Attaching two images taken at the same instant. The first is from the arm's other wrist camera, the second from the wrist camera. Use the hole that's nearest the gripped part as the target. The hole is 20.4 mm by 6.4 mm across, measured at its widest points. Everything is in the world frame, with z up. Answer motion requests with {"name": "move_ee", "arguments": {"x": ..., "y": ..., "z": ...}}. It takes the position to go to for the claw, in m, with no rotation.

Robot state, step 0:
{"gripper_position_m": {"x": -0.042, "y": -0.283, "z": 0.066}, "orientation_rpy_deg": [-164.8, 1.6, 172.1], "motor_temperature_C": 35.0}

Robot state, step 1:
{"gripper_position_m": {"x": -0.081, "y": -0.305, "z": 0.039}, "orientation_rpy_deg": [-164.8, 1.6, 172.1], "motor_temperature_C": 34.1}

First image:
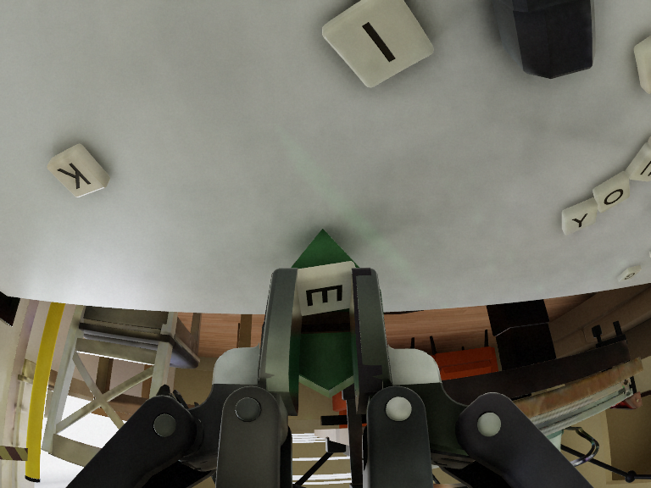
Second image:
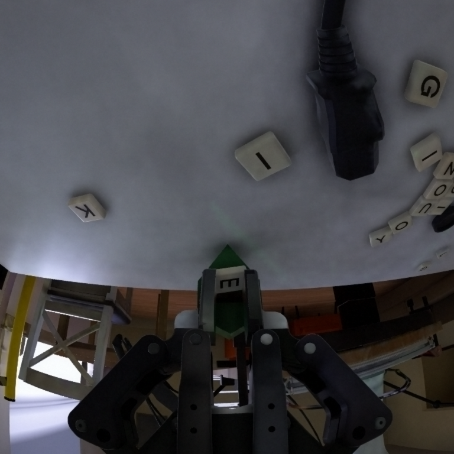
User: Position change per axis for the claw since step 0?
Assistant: {"x": -0.039, "y": -0.022, "z": -0.027}
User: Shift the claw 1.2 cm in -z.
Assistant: {"name": "move_ee", "arguments": {"x": -0.081, "y": -0.305, "z": 0.027}}
